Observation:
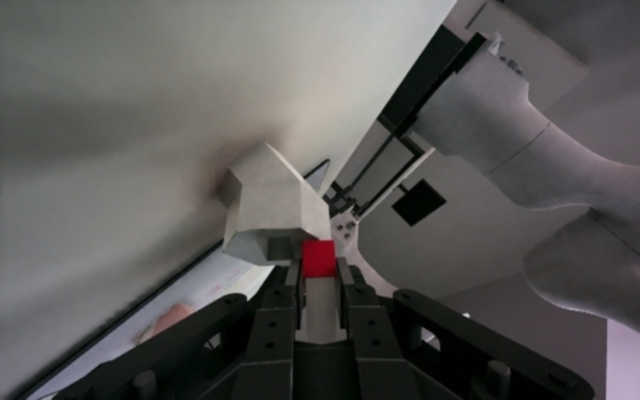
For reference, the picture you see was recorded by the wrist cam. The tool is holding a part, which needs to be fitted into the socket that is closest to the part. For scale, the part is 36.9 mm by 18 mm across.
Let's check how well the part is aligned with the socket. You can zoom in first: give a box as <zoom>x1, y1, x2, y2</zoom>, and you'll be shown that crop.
<zoom>230, 160, 440, 370</zoom>
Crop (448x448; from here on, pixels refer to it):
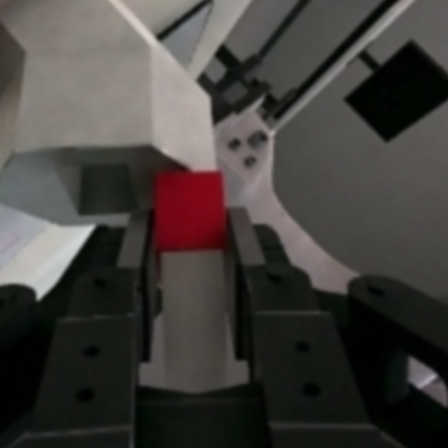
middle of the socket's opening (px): (100,192)
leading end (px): (186,196)
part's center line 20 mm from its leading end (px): (189,266)
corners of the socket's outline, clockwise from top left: (53,167), (127,162), (139,212), (79,216)
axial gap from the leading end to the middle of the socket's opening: 1.4 mm
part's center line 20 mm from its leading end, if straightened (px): (190,266)
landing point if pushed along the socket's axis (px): (186,191)
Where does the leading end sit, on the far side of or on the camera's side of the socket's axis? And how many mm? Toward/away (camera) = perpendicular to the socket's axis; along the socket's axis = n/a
1.7 mm to the far side
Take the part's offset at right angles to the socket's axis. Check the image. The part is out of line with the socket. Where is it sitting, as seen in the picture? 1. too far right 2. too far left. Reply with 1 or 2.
1
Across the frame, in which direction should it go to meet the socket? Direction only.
left
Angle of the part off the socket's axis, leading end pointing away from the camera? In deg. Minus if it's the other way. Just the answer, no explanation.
0
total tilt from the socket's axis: 1°
